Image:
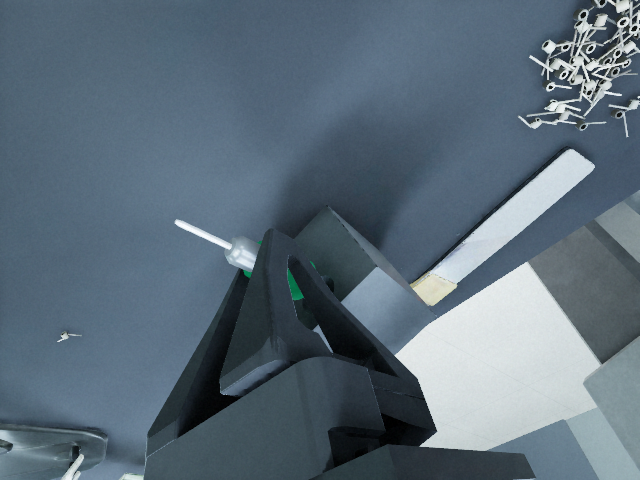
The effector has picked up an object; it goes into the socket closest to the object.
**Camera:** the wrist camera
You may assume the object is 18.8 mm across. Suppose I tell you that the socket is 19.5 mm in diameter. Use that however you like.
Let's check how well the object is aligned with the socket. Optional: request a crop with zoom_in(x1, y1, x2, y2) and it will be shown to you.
zoom_in(170, 130, 380, 340)
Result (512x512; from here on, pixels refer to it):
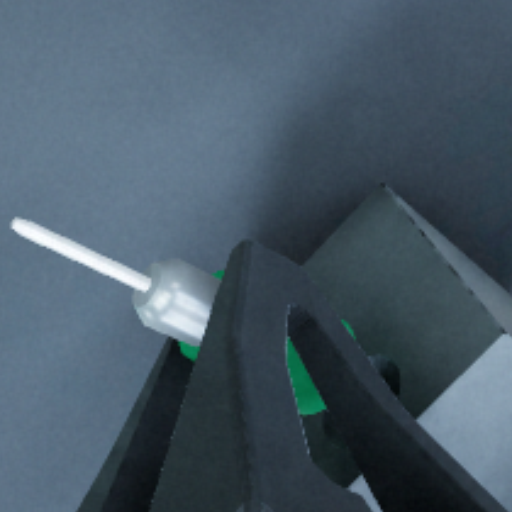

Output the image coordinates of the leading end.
(324, 368)

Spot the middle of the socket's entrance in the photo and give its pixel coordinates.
(360, 400)

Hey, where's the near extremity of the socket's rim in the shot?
(388, 419)

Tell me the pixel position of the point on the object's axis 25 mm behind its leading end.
(216, 317)

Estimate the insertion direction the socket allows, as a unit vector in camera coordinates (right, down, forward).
[0.66, 0.52, 0.55]

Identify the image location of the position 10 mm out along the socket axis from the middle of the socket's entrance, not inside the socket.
(324, 376)

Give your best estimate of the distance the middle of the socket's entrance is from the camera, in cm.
17.4 cm

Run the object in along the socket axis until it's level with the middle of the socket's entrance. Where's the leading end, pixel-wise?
(358, 390)

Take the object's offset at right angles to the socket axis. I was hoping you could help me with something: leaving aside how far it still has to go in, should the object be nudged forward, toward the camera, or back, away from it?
forward

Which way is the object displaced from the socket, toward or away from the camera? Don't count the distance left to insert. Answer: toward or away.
away
